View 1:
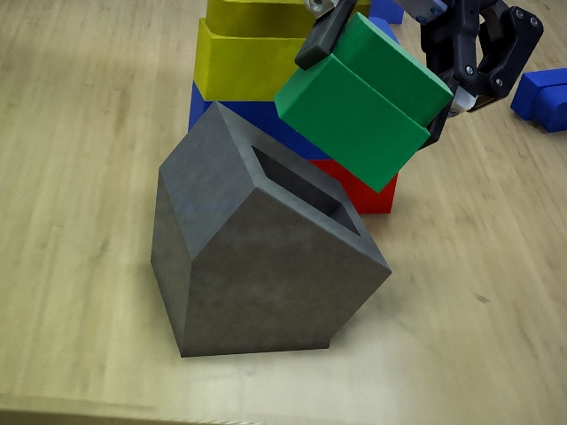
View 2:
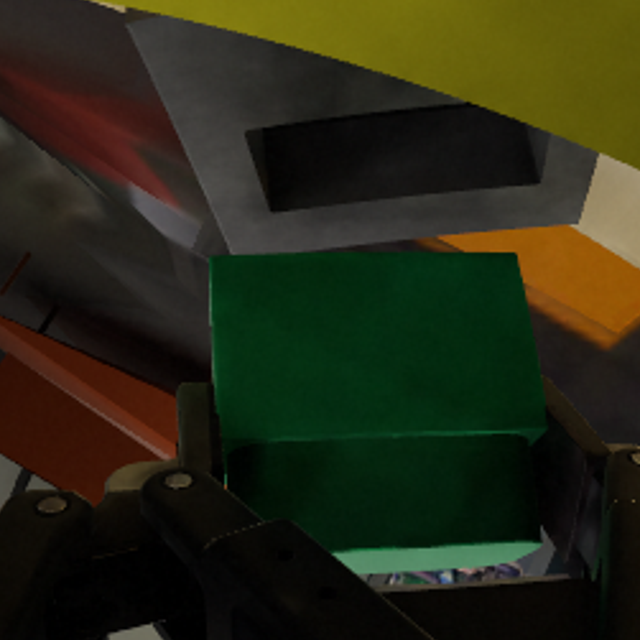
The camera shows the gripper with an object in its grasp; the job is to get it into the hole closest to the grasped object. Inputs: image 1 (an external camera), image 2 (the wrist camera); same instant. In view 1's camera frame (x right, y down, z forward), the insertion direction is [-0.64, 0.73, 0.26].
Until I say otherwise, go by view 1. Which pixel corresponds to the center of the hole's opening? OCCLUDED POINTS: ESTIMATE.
(306, 191)
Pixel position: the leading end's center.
(325, 145)
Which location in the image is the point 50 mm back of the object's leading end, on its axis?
(393, 67)
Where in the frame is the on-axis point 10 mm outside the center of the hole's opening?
(319, 176)
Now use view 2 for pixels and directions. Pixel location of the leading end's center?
(357, 288)
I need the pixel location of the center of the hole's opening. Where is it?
(404, 156)
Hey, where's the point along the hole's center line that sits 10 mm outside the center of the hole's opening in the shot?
(411, 193)
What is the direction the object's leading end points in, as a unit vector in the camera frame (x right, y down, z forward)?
[-0.03, -0.96, 0.27]
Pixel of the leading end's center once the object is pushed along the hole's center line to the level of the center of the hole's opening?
(343, 183)
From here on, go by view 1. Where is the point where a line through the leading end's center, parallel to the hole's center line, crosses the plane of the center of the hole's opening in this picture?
(290, 186)
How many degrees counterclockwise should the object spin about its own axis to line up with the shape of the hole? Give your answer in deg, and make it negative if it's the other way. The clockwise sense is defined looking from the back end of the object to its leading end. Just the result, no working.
13
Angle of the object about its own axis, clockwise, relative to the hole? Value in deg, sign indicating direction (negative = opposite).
13
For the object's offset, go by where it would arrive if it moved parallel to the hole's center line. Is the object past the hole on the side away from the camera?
No
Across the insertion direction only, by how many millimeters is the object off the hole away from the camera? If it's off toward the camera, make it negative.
-14.3 mm
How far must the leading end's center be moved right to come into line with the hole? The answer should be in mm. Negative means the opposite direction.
7.8
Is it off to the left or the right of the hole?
left
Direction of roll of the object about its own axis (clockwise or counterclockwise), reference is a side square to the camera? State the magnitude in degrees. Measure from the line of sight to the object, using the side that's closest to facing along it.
Counterclockwise, 19°
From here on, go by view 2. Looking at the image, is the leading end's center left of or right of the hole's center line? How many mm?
Left, 14.4 mm
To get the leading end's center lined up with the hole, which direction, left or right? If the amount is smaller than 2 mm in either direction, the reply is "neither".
Right
